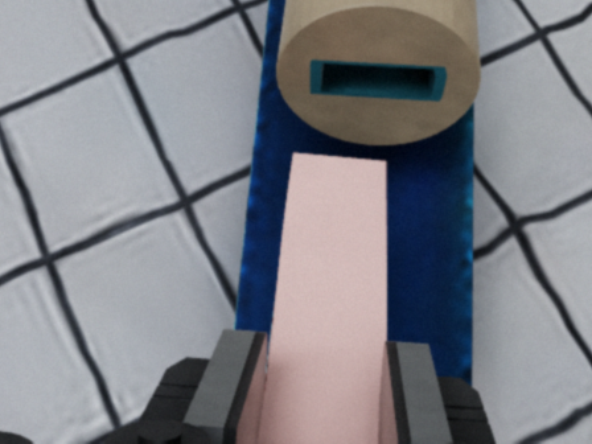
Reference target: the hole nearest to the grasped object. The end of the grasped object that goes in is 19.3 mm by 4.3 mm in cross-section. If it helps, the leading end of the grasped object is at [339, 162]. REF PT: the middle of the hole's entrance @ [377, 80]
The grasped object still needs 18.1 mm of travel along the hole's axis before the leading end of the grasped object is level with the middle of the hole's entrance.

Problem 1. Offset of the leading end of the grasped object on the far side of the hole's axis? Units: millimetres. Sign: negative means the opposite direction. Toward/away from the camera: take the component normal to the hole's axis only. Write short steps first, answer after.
Leading end at [339, 162], hole at [377, 80]
Gap along the axis ≈ 18.1 mm
Pushed straight in, it lands at [344, 96]
Its miss has a component of 16.9 px to the far side
Scale that way ≈ 3.21 px/mm
Offset = 16.9 / 3.21 = 5.3 mm
So: 5.3
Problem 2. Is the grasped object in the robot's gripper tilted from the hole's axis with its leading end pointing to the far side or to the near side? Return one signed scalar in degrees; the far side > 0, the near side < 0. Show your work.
Leading end at [339, 162]
50 mm back along its center line: [322, 388]
If it were straight, that would be at [322, 398]
The difference has a component of 9.2 px to the near side
At about 2.78 px/mm, that's 9.2 / 2.78 = 3.3 mm
Its rear end leans asin(3.3 / 50) = 4° that way, so its leading end points to the far side
So: 4
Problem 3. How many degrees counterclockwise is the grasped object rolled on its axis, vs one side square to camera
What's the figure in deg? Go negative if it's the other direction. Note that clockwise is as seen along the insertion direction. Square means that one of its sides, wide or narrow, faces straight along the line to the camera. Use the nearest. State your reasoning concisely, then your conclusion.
Across its leading end, its midline runs from [293, 158] to [386, 165]
Square to the camera, that would run from [293, 158] to [386, 165]
So it's rolled about 0°
So: 0
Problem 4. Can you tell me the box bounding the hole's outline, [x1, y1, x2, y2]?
[320, 62, 436, 98]
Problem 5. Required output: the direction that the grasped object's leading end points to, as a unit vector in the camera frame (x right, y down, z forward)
[0.05, -0.66, 0.75]
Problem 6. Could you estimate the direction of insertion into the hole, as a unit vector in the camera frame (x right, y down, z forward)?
[0.06, -0.71, 0.70]
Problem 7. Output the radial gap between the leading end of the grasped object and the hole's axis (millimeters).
8.7 mm
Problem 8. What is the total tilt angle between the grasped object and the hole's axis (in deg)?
4 degrees
